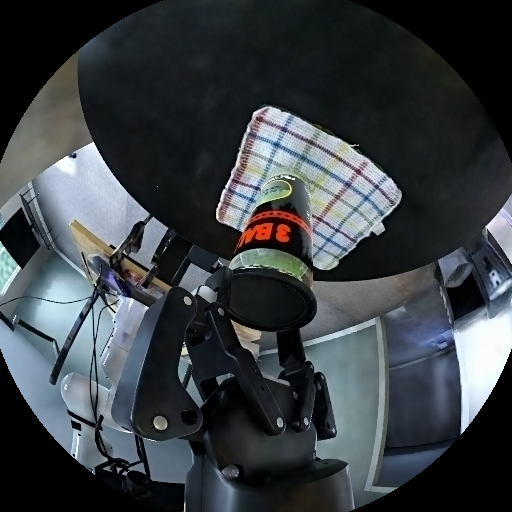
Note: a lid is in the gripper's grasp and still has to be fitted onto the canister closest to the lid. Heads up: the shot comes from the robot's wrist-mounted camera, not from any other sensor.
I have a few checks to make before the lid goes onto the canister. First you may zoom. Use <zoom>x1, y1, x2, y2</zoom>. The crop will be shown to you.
<zoom>200, 220, 350, 370</zoom>
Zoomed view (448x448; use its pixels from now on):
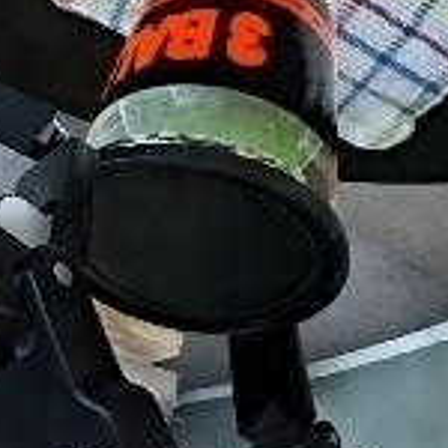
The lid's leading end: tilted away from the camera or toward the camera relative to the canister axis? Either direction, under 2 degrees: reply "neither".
Away
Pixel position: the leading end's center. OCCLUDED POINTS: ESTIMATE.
[192, 250]
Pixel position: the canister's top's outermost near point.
[215, 146]
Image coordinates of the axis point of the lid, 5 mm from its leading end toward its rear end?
[189, 265]
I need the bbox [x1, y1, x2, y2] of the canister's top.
[62, 142, 337, 297]
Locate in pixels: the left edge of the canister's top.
[61, 204]
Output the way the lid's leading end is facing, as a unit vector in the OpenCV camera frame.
[0.20, -0.66, 0.72]
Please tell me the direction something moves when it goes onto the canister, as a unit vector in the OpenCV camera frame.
[0.21, -0.71, 0.68]
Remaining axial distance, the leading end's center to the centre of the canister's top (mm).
5 mm
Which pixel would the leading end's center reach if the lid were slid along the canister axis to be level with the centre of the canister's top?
[195, 234]
